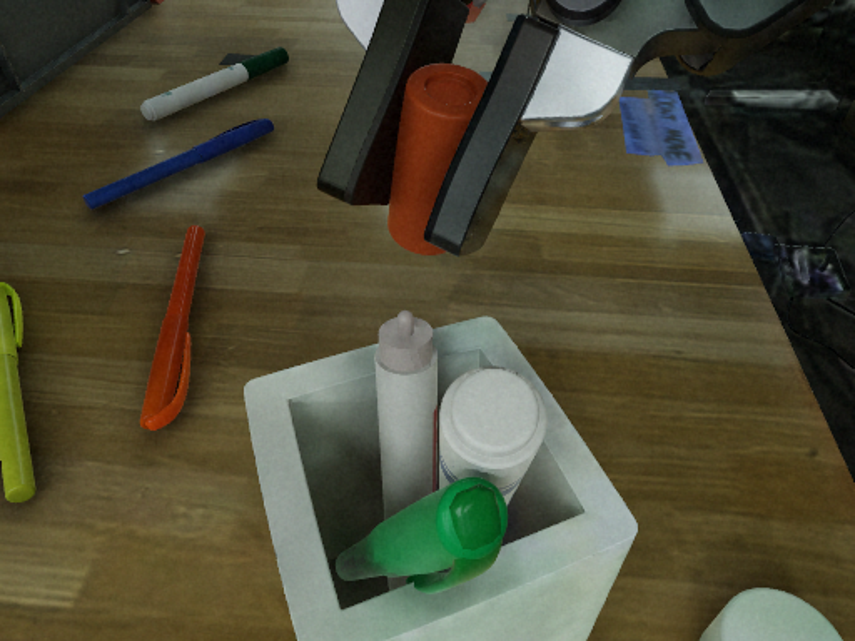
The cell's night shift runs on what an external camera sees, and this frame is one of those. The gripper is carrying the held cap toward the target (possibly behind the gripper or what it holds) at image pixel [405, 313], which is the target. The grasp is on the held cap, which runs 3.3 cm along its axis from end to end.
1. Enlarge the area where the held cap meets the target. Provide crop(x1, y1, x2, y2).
crop(210, 10, 540, 340)
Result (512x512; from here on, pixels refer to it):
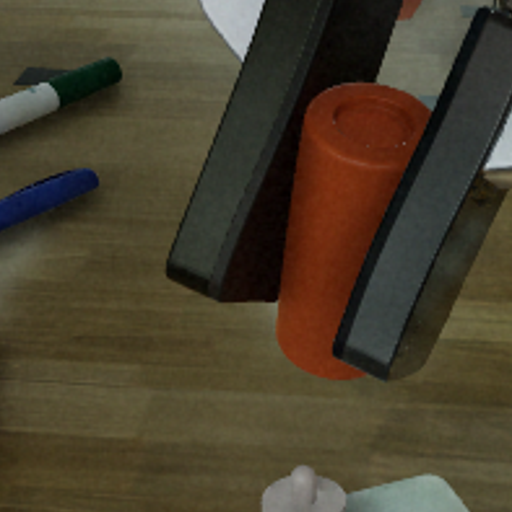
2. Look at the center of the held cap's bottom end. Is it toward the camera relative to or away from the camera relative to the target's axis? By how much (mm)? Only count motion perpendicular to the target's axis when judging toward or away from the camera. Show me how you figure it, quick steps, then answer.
Leading end at (335,335), target at (303,469)
Gap along the axis ≈ 16.8 mm
Pushed straight on, it lands at (335,431)
Its miss has a component of 38.0 px away from the camera
Scale that way ≈ 4.67 px/mm
Offset = 38.0 / 4.67 = 8.1 mm
Answer: 8.1 mm away
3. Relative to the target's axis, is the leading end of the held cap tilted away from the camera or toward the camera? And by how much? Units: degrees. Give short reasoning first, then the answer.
If it were straight, the held cap would be seen about 55° from end-on
It's seen about 44° from end-on
Its tail end leans 55 - 44 = 11° toward the camera, so its leading end points away from the camera
Answer: 11° away
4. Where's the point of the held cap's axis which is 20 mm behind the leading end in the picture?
(356,217)
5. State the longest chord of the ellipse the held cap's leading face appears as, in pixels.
119
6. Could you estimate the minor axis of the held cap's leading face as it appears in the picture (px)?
86
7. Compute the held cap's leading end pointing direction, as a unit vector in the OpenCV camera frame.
[-0.13, 0.56, 0.82]
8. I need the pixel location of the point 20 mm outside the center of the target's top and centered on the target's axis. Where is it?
(299,352)
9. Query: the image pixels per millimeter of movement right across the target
7.2
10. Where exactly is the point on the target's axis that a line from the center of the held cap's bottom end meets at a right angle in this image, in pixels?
(300,373)
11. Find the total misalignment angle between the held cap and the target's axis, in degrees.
14
